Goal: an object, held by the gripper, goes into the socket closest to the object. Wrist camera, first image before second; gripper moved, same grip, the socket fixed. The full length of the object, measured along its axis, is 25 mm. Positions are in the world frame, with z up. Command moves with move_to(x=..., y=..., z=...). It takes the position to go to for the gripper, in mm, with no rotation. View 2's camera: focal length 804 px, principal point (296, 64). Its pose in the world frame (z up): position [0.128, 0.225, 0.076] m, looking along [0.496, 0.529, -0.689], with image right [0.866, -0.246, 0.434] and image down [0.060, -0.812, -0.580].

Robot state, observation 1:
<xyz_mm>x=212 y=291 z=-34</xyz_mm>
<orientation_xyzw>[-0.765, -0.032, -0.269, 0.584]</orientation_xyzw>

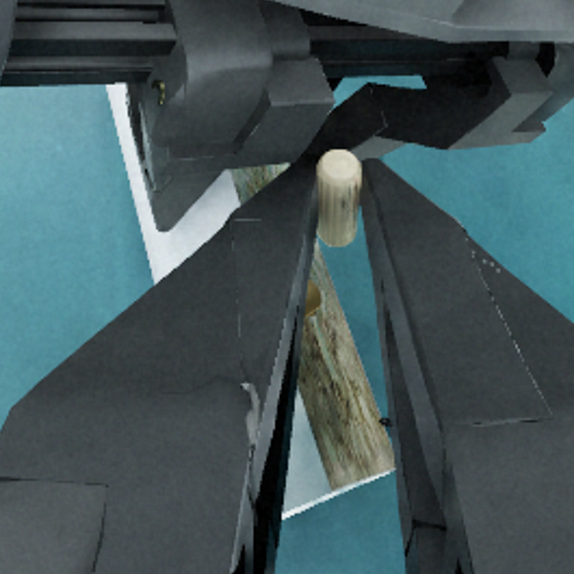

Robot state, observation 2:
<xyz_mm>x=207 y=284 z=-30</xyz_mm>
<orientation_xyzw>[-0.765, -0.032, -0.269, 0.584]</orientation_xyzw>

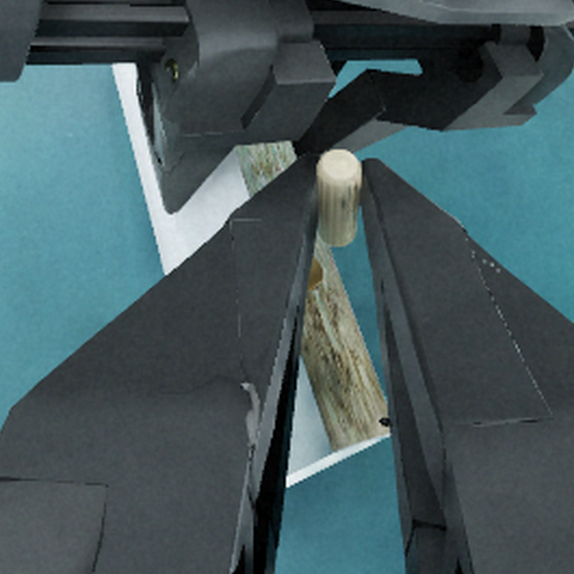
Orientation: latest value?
[-0.765, -0.032, -0.269, 0.584]

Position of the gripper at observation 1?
x=212 y=291 z=-34
